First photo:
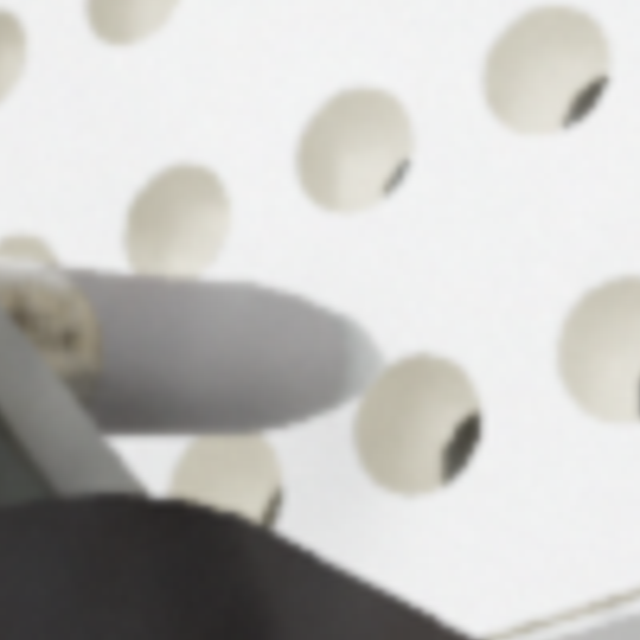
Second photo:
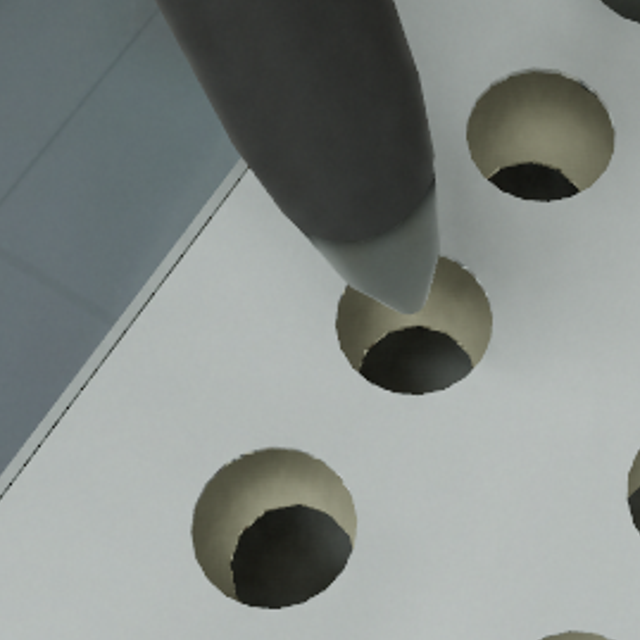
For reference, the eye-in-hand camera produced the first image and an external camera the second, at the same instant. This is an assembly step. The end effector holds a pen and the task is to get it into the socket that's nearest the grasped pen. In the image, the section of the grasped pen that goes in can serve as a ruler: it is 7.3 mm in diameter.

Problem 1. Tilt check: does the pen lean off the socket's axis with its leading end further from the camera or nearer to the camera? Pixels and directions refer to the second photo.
Nearer

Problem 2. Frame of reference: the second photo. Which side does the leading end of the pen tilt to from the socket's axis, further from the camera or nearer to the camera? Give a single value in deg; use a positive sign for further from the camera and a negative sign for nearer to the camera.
-9

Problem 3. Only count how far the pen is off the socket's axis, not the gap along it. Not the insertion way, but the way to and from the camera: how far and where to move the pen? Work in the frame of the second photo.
2.9 mm farther from the camera

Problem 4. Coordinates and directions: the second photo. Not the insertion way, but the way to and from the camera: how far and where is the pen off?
2.9 mm too close to the camera

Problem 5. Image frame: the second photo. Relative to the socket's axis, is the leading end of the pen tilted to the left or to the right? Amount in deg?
11° right

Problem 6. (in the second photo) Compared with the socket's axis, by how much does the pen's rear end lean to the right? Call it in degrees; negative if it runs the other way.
-11

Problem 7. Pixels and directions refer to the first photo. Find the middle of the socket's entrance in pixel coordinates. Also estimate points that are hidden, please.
(416, 424)

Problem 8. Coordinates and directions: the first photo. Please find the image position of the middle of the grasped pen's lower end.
(371, 360)

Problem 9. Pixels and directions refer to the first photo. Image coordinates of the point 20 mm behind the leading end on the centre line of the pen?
(253, 357)

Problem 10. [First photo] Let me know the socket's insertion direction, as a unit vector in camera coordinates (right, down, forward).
[0.59, 0.40, 0.70]

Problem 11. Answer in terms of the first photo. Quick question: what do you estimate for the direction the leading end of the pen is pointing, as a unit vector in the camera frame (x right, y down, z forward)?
[0.55, 0.18, 0.82]

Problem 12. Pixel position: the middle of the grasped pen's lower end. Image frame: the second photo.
(409, 299)

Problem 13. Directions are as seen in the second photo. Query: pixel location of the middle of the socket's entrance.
(414, 320)

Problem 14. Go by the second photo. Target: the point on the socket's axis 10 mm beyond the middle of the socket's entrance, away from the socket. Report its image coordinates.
(412, 269)

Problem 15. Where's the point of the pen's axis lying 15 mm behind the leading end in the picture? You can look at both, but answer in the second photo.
(354, 171)

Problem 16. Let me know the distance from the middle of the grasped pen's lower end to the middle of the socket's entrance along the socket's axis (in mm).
11.7

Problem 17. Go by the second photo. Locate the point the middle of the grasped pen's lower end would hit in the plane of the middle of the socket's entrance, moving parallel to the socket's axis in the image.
(412, 356)

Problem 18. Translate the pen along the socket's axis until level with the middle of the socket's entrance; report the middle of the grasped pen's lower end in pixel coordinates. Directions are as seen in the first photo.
(440, 397)

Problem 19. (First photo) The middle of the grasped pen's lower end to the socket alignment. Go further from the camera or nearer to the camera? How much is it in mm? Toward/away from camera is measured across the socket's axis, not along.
0.9 mm further

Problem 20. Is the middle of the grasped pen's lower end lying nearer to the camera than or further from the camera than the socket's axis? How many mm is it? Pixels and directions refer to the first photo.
0.9 mm nearer
